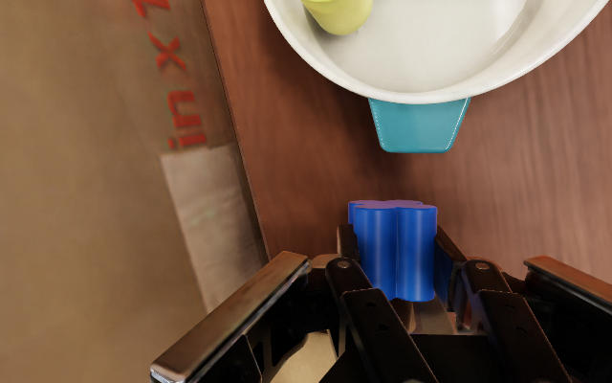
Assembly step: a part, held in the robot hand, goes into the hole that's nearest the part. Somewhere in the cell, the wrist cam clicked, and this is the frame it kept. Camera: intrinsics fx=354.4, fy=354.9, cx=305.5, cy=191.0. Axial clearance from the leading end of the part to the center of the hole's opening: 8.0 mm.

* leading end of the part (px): (388, 288)
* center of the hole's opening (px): (373, 307)
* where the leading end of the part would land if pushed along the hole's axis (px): (386, 303)
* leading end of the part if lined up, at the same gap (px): (374, 291)
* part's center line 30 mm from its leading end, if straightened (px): (395, 227)
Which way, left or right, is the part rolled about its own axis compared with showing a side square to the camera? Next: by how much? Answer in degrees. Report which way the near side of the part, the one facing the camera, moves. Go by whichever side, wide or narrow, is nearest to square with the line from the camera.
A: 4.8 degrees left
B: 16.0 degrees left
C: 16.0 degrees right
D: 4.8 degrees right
C
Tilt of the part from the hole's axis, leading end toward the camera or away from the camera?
toward
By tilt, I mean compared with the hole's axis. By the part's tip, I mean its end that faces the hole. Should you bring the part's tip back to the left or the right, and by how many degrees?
The left, 5.2°
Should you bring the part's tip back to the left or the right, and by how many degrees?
The left, 5.2°
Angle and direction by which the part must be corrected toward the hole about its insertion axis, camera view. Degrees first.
13.8° clockwise
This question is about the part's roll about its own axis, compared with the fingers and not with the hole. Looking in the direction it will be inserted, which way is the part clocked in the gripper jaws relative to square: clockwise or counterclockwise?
Counterclockwise
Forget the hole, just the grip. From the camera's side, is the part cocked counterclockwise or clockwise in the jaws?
counterclockwise
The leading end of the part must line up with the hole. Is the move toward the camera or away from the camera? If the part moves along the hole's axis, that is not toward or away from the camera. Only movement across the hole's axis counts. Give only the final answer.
toward
